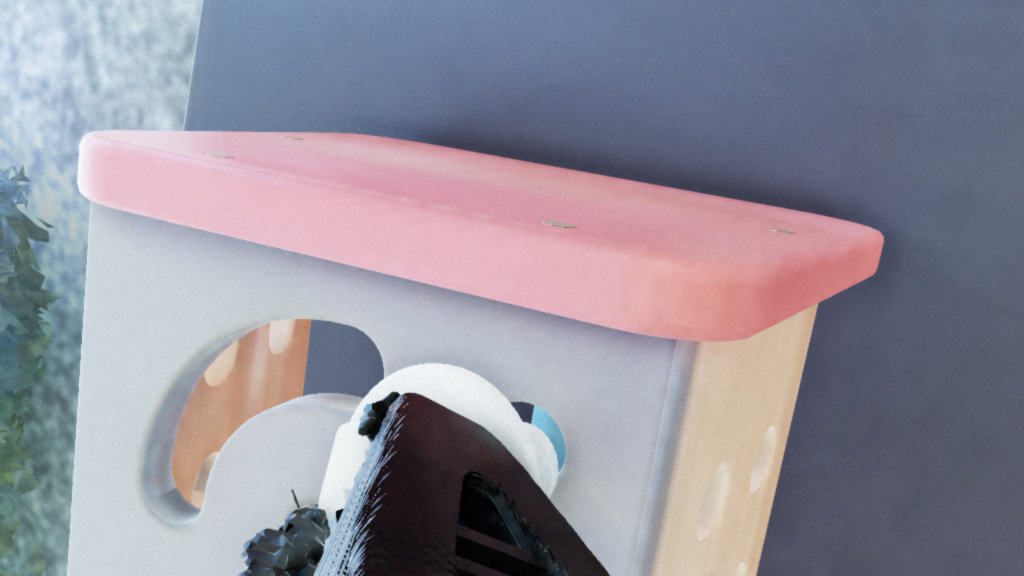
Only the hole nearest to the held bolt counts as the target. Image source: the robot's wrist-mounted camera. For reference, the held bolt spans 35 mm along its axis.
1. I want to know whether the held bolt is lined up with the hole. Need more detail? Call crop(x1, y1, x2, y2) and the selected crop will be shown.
crop(420, 350, 630, 560)
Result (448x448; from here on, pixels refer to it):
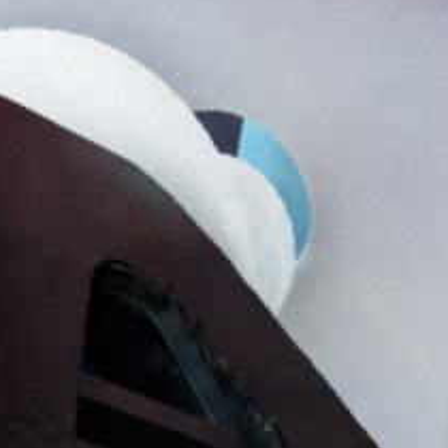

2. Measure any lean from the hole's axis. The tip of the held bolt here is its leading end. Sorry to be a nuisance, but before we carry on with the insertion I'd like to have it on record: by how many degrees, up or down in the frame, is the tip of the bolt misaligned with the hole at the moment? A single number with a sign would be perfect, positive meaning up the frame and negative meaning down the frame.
-10°

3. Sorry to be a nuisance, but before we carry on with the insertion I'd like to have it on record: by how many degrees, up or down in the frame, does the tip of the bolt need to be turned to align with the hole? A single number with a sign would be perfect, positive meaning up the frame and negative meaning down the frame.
+10°

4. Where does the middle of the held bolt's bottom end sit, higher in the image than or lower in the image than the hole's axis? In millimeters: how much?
lower, 0.8 mm

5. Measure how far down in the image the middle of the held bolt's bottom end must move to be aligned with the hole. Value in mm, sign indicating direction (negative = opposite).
-0.8

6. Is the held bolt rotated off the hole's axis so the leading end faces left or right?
right

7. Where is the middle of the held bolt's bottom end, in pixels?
(226, 245)

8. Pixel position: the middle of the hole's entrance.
(214, 208)

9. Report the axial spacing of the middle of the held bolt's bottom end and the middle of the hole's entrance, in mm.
5.8 mm

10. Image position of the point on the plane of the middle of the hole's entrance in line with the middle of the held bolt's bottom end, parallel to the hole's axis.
(253, 223)
